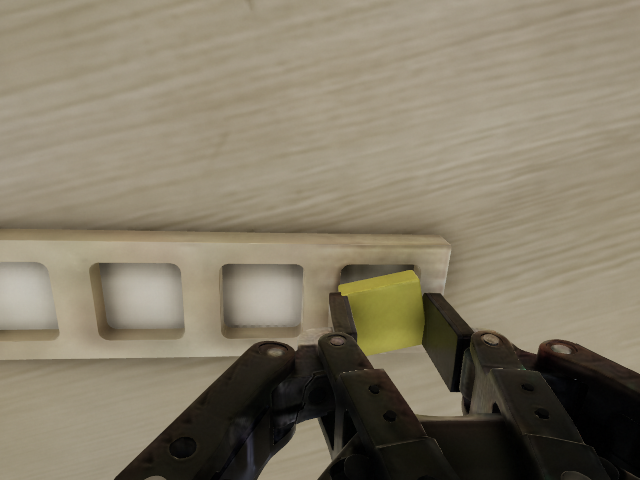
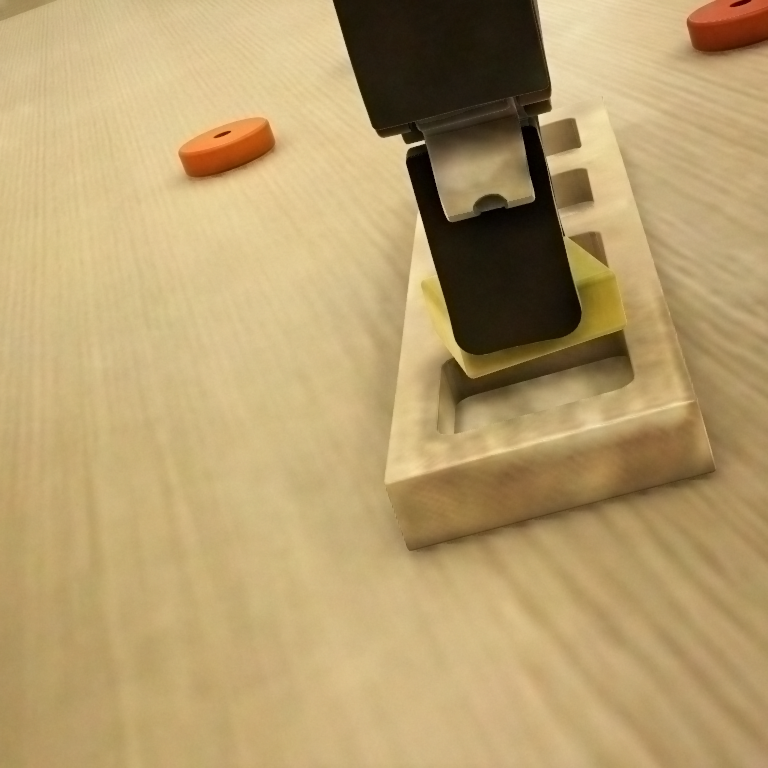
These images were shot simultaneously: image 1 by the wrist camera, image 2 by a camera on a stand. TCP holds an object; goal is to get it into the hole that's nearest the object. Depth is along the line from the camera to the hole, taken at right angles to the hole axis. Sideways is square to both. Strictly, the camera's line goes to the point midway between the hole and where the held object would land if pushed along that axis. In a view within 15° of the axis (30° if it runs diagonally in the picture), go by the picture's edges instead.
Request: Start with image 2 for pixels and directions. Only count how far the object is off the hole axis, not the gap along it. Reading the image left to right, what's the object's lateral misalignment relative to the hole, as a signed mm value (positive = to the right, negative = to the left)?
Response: +1.3 mm

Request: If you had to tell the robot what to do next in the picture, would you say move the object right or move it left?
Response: I'd say move it left.

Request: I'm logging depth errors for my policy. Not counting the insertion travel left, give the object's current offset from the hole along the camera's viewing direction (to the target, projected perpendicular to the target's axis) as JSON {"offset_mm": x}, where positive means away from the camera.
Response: {"offset_mm": 0.9}

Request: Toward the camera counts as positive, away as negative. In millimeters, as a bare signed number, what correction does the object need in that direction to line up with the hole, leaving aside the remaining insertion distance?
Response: 0.9

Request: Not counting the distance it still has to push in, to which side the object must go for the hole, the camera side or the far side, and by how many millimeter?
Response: To the camera side, 0.9 mm.

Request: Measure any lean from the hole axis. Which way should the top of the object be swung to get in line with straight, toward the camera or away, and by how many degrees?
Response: Toward the camera, 2.1°

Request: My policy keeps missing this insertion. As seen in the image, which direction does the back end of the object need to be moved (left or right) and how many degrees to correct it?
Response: Left, 2.5 degrees

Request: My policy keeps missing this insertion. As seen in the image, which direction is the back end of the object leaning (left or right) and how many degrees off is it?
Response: Right, 2.5 degrees

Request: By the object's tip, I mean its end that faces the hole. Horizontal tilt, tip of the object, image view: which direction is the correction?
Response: Right

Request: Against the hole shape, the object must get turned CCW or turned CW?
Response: CW

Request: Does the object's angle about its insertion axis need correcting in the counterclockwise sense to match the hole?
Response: No.

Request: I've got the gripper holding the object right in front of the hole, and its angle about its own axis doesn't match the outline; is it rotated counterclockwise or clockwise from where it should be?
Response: It's rotated 14.2° counterclockwise from where it should be.
